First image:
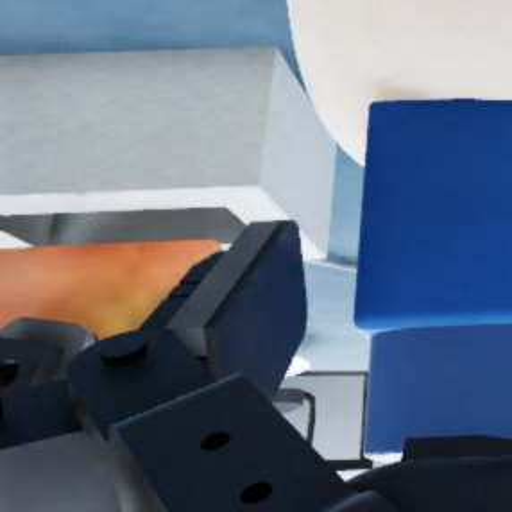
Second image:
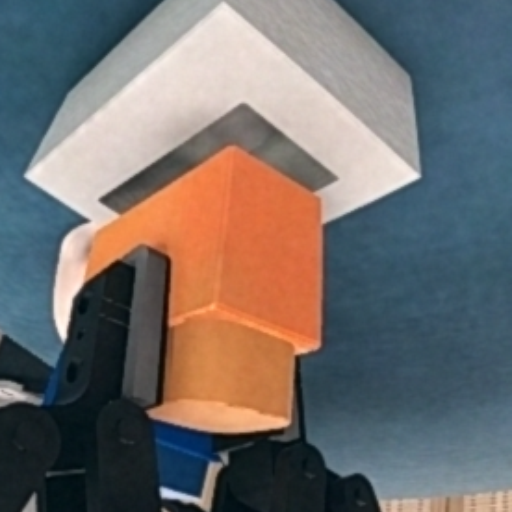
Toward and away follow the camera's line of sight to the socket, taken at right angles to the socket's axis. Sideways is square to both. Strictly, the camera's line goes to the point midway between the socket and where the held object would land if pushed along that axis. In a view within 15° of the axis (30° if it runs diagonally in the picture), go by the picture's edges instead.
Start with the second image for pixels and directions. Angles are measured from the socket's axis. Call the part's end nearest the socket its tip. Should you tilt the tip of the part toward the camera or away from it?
away

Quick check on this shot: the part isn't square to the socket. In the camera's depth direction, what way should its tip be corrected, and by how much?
Away from the camera, 3°

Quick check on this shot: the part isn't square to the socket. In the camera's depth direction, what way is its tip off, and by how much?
Toward the camera, 3°

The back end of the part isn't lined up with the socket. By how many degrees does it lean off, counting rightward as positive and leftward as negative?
+5°
